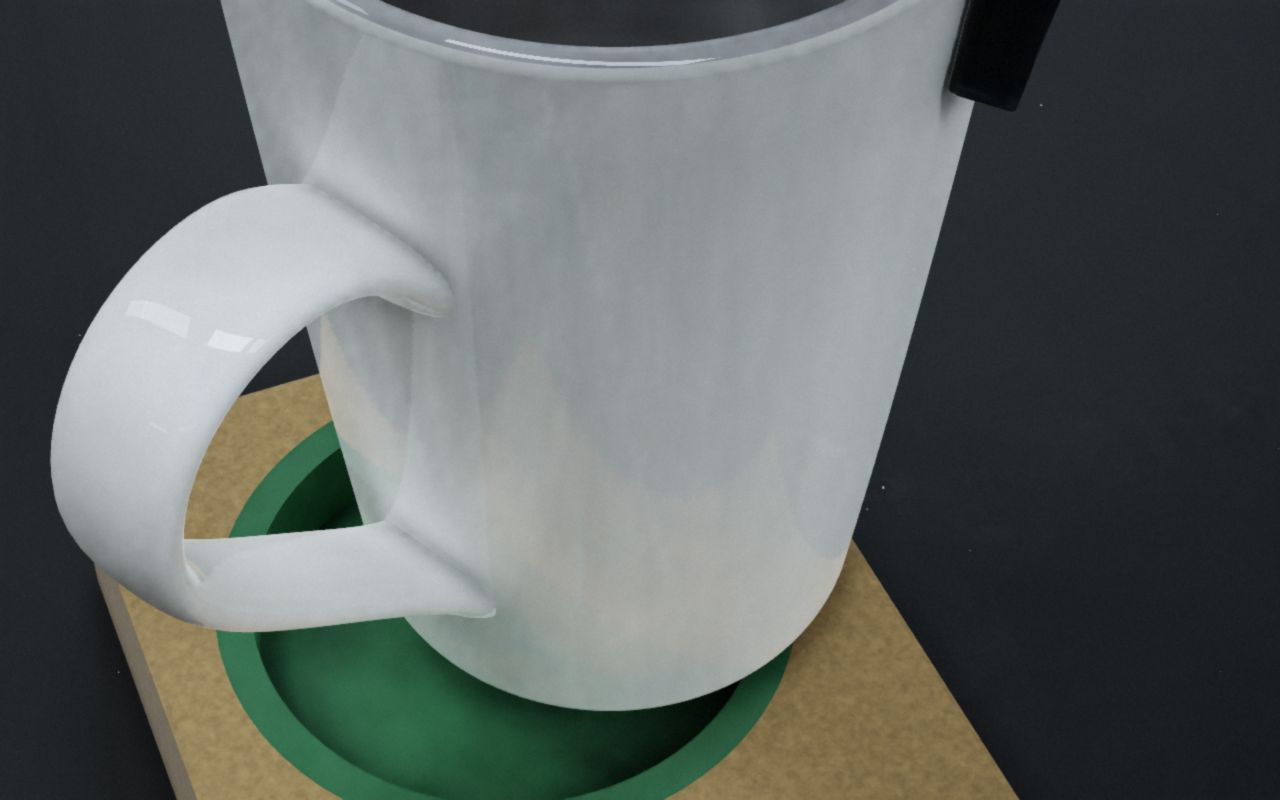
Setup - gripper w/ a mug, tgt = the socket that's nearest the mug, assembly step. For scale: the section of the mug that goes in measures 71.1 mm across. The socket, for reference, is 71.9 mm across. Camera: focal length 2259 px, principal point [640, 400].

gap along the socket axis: 5.6 mm
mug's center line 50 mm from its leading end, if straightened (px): [621, 253]
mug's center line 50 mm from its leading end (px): [611, 277]
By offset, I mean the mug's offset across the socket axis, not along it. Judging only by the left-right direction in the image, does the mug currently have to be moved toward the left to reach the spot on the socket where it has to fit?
Yes
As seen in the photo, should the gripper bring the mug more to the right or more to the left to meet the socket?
It should bring it more to the left.
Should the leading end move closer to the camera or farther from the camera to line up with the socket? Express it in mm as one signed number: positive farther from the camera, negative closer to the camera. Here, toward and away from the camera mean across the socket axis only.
-10.9
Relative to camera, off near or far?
Far
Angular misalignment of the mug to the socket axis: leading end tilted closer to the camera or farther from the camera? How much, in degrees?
farther, 5°
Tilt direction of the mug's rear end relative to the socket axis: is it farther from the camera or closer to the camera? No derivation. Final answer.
closer
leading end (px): [609, 503]
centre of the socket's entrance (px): [508, 586]
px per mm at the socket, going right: 7.1
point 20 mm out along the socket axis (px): [507, 496]
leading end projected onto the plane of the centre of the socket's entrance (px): [608, 528]
